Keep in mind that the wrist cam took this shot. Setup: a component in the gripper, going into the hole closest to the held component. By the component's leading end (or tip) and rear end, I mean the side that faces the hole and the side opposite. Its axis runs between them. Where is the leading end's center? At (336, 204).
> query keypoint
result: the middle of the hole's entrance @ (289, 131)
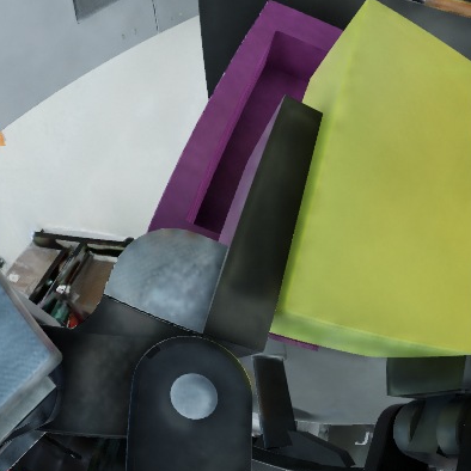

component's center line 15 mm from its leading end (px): (372, 177)
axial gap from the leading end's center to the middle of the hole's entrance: 8 mm
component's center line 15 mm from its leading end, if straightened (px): (363, 180)
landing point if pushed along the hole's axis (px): (325, 214)
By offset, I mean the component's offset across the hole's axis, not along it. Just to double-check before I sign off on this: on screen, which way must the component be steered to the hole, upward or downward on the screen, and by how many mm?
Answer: Upward, 20 mm
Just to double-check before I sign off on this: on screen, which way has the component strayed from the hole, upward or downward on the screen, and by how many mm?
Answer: Downward, 20 mm
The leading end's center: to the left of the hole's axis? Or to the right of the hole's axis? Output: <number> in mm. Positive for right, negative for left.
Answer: 10
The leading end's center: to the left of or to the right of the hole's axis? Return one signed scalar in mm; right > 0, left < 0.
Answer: 10
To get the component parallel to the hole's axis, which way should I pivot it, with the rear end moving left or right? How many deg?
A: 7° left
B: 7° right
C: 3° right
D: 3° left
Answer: A
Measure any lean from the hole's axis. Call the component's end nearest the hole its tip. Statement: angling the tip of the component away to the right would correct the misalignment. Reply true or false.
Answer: true
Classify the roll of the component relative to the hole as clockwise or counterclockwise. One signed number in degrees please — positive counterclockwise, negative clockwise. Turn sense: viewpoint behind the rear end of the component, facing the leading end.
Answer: 1
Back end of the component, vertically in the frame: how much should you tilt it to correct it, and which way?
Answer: 4°, down
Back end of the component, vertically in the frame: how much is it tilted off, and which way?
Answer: 4°, up
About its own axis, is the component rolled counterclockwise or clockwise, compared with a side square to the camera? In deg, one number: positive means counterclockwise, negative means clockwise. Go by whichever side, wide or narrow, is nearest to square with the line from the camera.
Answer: 36
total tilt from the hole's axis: 8°
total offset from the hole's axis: 23 mm
